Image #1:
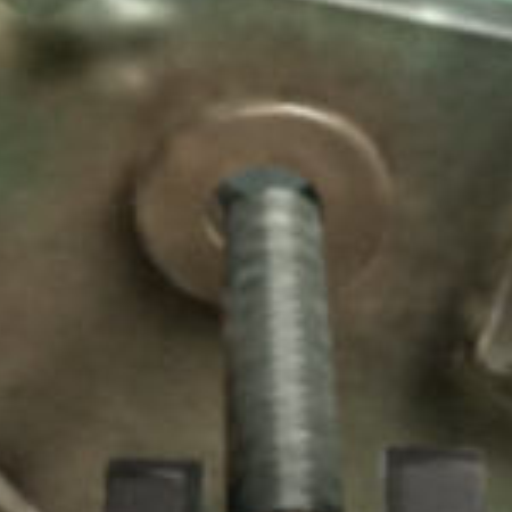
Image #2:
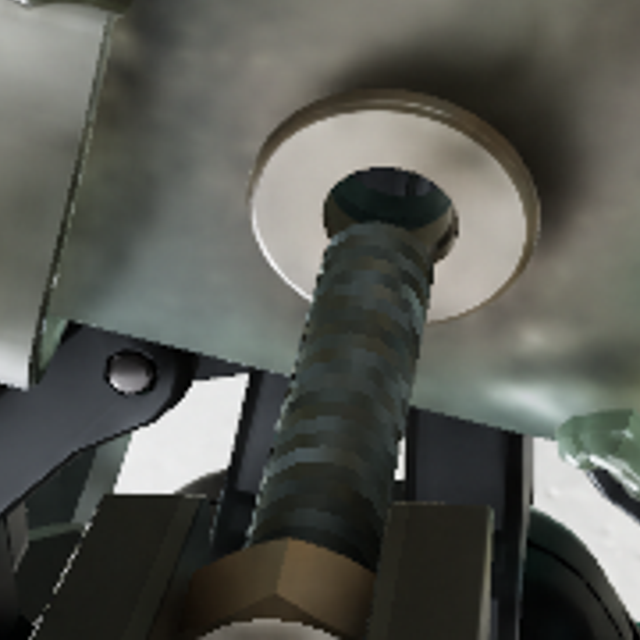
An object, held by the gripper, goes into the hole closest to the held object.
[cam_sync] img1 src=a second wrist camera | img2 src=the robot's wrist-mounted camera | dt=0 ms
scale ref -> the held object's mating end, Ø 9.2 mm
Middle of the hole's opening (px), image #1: (264, 215)
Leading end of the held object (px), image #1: (271, 220)
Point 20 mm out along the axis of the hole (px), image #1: (275, 355)
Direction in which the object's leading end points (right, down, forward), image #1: [-0.05, -0.68, 0.73]
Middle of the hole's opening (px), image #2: (390, 220)
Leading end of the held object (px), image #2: (379, 263)
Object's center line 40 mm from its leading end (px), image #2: (294, 629)
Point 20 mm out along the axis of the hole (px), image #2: (350, 396)
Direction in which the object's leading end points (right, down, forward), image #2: [0.05, -0.40, 0.91]
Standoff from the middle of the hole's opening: 3 mm
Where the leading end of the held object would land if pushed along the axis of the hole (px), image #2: (385, 237)
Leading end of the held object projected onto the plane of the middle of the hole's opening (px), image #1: (269, 199)
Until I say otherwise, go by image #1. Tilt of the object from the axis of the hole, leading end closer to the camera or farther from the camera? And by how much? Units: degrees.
Closer, 5°
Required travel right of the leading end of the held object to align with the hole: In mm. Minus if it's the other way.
-1
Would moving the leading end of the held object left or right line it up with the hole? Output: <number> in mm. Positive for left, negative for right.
1
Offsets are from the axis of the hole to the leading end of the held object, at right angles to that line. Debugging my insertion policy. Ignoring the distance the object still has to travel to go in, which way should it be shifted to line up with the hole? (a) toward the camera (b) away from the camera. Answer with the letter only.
b
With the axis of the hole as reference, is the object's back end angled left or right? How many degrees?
Left, 1°
